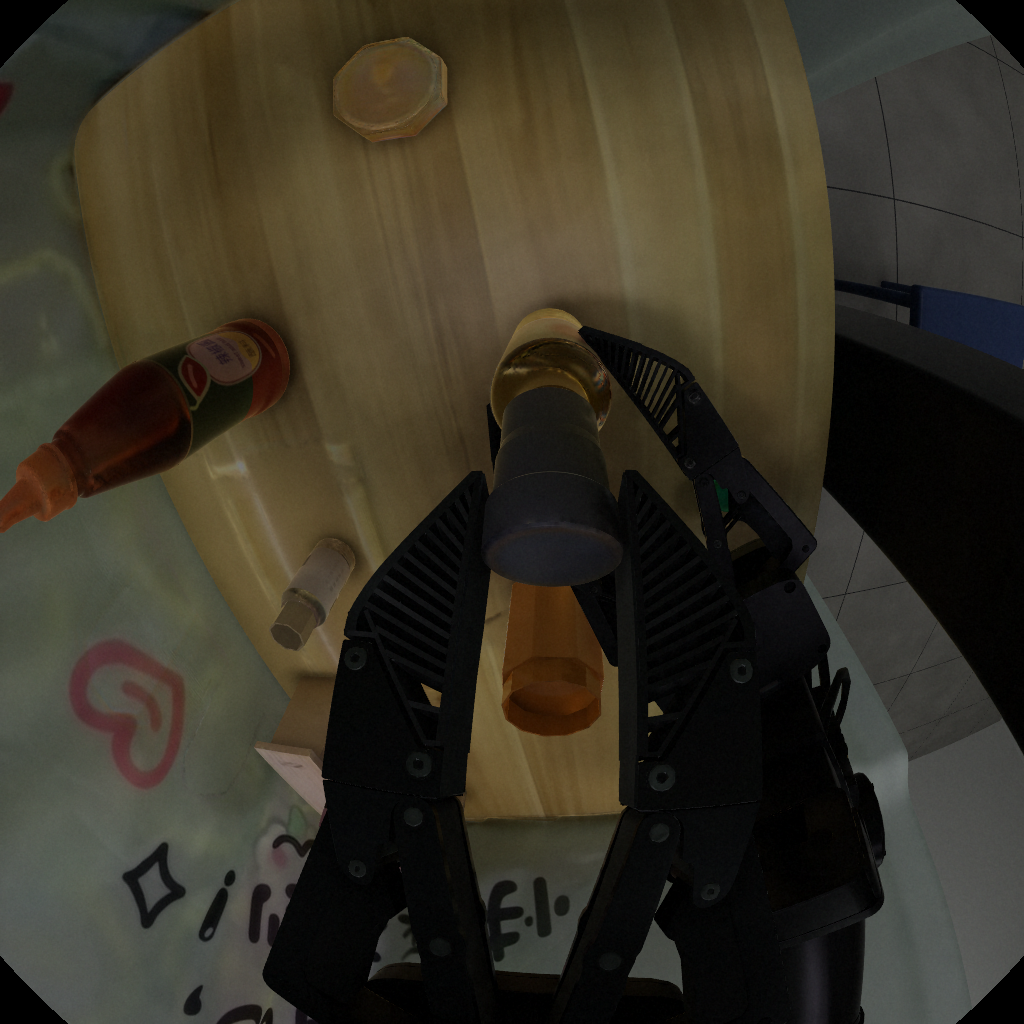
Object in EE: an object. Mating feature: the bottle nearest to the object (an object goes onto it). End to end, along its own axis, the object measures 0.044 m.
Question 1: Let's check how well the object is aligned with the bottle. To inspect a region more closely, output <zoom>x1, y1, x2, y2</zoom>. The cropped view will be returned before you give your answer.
<zoom>410, 330, 710, 630</zoom>
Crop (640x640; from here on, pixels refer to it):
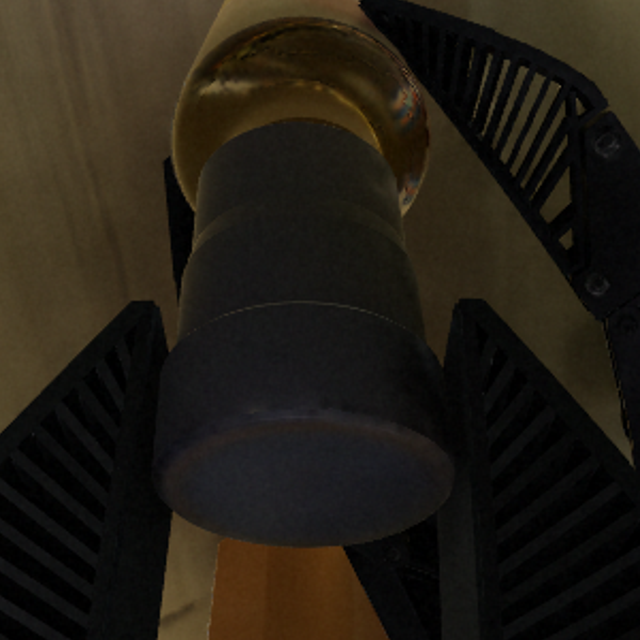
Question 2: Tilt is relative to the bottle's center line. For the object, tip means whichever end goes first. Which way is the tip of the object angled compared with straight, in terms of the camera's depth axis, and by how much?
Toward the camera, 27.6°
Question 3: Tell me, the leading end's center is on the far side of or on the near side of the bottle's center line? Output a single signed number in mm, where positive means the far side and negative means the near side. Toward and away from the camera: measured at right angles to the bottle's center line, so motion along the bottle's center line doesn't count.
-5
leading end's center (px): (297, 192)
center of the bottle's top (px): (301, 198)
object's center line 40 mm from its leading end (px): (299, 459)
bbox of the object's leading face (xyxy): [198, 119, 396, 255]
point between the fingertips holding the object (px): (306, 363)
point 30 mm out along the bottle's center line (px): (302, 284)
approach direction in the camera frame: [0.07, -0.51, 0.86]
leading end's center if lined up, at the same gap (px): (301, 224)
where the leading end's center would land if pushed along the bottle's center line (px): (297, 169)
